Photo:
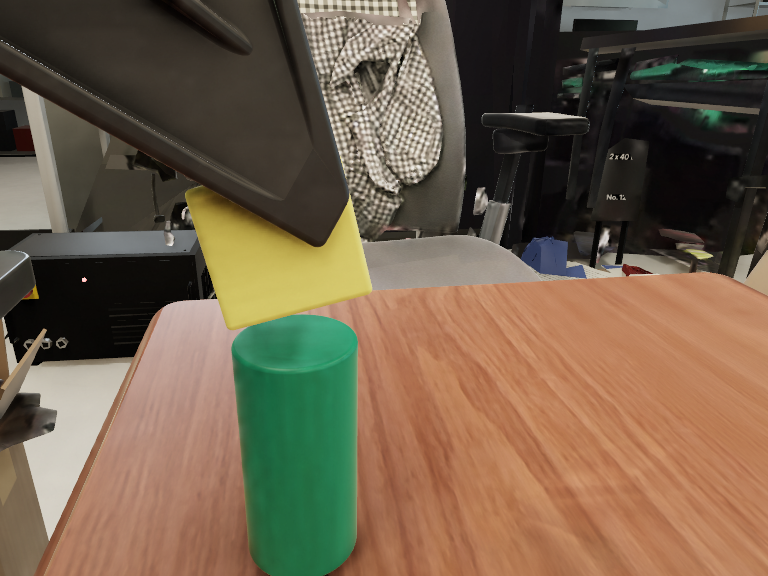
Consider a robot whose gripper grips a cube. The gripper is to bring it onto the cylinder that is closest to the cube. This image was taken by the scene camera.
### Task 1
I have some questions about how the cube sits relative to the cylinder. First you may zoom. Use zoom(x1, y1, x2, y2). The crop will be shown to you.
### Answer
zoom(120, 140, 390, 410)
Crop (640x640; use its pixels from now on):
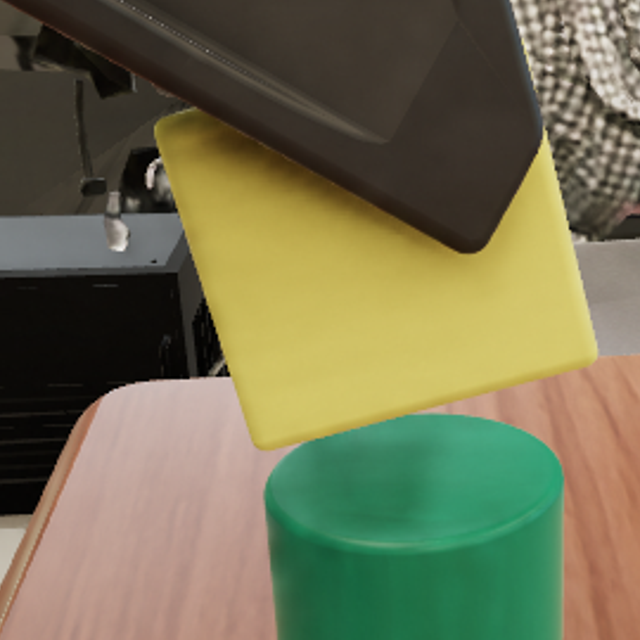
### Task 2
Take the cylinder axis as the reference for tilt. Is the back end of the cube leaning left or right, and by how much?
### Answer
Left, 13°
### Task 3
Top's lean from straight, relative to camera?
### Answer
9° away from the camera.
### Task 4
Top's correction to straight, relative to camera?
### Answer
9° toward the camera.
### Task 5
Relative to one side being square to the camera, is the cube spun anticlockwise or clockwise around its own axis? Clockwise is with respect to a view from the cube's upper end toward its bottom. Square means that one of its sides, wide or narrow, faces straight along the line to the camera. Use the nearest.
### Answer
clockwise
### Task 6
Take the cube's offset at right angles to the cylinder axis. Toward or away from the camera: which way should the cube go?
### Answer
Away from the camera
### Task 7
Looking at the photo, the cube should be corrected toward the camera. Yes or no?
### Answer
No
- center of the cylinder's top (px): (416, 470)
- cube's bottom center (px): (431, 371)
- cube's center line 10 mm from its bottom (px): (402, 270)
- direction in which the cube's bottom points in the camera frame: [0.23, 0.94, 0.25]
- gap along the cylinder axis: 11.5 mm
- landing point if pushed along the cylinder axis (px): (435, 479)
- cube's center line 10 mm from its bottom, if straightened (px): (426, 270)
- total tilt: 16°
